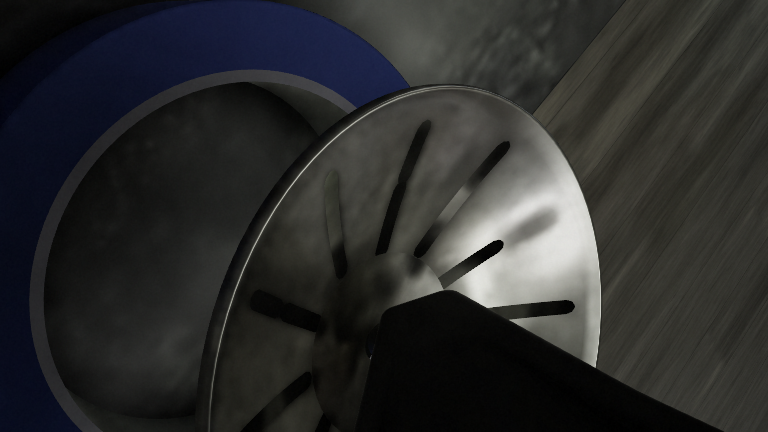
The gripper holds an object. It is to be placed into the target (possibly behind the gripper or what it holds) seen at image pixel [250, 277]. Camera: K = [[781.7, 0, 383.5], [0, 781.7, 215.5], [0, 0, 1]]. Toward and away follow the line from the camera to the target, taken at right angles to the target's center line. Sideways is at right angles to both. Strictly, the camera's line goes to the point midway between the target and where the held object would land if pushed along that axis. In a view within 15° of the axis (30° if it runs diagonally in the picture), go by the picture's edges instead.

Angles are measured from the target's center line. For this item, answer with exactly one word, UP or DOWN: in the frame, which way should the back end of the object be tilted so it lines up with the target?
DOWN
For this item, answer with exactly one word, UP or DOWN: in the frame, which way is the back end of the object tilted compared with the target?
UP
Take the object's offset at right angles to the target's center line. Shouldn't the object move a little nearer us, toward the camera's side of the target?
Yes
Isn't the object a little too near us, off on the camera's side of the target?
No
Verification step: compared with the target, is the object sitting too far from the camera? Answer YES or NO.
YES
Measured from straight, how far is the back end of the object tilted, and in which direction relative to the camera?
2°, away from the camera
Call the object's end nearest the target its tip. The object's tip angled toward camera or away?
toward
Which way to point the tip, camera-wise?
Away from the camera.
